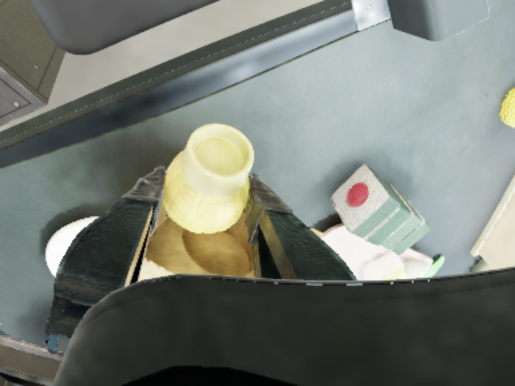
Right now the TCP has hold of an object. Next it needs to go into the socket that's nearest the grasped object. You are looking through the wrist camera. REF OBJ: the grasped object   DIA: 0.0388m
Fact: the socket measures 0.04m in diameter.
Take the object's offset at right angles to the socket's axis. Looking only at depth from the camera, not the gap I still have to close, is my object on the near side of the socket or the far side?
It's on the far side.
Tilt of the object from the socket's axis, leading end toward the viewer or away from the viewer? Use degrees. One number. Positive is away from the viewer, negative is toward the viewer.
8.9
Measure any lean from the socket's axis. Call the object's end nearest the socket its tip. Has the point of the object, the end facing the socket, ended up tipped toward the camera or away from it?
Away from it
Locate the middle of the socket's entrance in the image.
[224, 238]
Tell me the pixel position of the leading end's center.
[202, 197]
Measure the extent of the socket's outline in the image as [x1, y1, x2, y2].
[182, 204, 265, 277]
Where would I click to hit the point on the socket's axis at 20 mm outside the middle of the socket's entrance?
[237, 215]
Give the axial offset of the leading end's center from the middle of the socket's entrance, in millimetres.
11.0
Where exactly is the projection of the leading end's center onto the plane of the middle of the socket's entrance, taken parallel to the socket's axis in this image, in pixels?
[196, 210]
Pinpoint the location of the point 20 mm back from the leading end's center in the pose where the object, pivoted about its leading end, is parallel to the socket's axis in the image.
[213, 169]
